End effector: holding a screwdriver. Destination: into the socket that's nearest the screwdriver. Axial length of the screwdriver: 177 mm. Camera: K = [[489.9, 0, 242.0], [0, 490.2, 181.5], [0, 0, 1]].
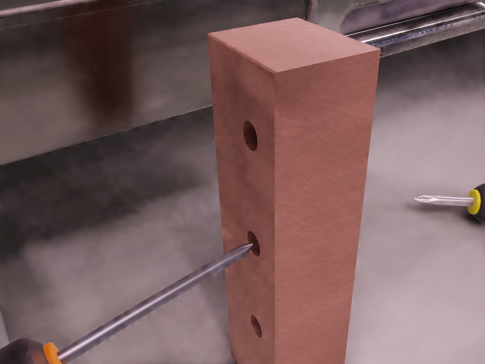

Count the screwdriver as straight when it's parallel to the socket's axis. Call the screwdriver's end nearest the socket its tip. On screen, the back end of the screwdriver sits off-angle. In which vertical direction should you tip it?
Up
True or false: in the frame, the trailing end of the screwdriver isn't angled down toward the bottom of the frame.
False
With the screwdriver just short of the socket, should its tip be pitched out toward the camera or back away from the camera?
Back away from the camera
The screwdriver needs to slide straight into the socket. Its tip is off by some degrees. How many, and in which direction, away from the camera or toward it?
5 degrees, toward the camera.
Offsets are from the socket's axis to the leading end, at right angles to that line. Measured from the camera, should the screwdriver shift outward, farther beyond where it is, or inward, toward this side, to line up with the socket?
Outward
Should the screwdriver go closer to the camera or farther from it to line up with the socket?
Farther
